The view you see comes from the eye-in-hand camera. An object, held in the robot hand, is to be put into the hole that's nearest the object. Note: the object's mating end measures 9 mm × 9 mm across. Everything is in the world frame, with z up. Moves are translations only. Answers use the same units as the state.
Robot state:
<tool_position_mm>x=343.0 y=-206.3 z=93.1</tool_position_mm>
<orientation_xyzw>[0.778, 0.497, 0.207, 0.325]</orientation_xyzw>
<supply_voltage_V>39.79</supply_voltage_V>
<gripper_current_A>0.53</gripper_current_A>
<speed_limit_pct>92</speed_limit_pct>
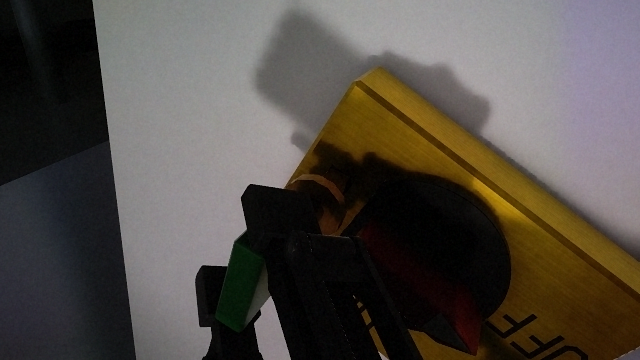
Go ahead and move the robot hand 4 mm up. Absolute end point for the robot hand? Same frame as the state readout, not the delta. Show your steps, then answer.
Now at x=343.0 y=-206.3 z=93.1
Move by x=0.0 y=0.0 z=4.0
x: 343.0 + 0.0 = 343.0
y: -206.3 + 0.0 = -206.3
z: 93.1 + 4.0 = 97.1
Answer: x=343.0 y=-206.3 z=97.1
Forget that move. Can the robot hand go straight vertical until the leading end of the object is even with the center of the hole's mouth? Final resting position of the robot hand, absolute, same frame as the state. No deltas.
x=343.0 y=-206.3 z=91.3
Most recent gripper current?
0.53 A
